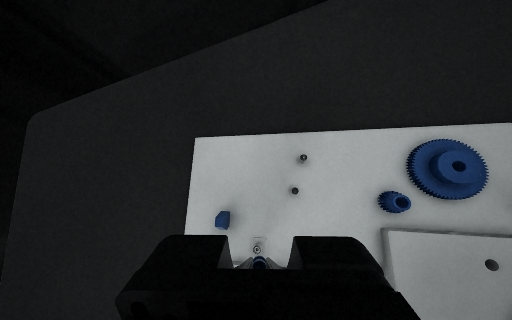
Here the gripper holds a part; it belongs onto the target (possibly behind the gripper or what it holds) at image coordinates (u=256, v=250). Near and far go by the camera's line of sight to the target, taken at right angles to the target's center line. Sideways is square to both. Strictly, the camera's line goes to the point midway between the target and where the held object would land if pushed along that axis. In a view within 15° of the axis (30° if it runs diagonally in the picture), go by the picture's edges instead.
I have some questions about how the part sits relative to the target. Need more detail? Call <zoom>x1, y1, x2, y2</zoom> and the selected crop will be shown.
<zoom>200, 220, 300, 320</zoom>
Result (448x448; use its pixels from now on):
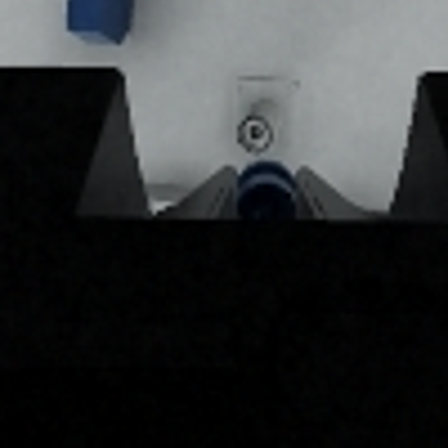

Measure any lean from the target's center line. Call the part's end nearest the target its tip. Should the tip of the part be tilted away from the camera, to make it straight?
No
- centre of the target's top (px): (254, 135)
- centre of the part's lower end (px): (266, 197)
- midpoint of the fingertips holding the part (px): (262, 186)
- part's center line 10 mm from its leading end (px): (265, 213)
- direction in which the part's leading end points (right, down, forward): [0.03, 0.31, 0.95]
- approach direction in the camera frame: [0.20, 0.21, 0.96]
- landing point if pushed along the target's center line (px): (282, 160)
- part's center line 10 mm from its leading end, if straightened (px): (257, 218)
